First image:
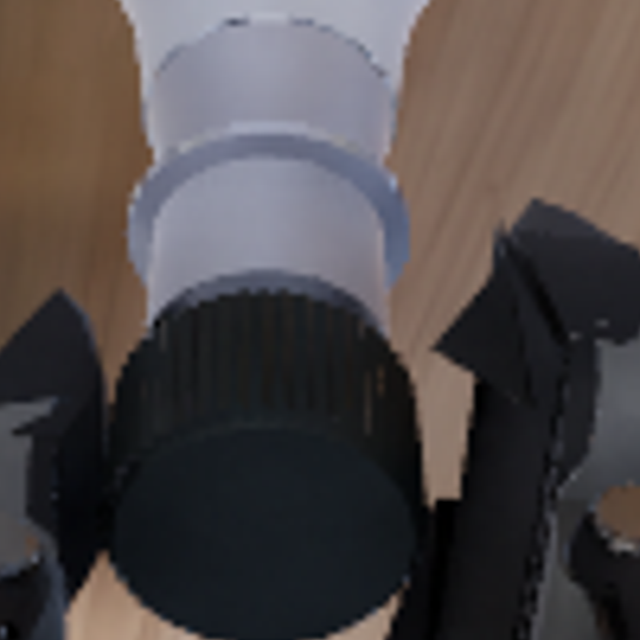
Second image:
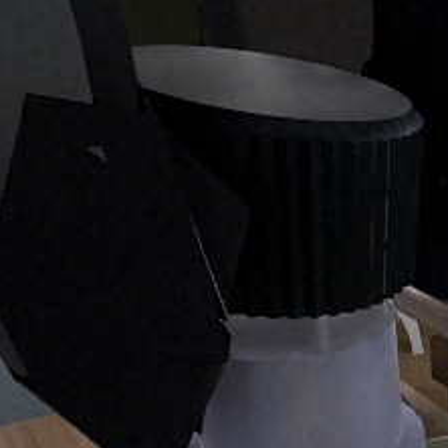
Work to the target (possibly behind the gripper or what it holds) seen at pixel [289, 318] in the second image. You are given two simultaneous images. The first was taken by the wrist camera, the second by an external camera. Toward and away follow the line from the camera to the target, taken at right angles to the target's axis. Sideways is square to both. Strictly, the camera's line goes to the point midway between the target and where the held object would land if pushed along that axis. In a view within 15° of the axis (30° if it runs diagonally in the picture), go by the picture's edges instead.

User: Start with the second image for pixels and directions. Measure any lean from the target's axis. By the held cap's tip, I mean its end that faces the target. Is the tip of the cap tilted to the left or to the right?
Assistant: The tip is tilted to the left.
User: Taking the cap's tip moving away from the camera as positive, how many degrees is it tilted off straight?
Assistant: 9°
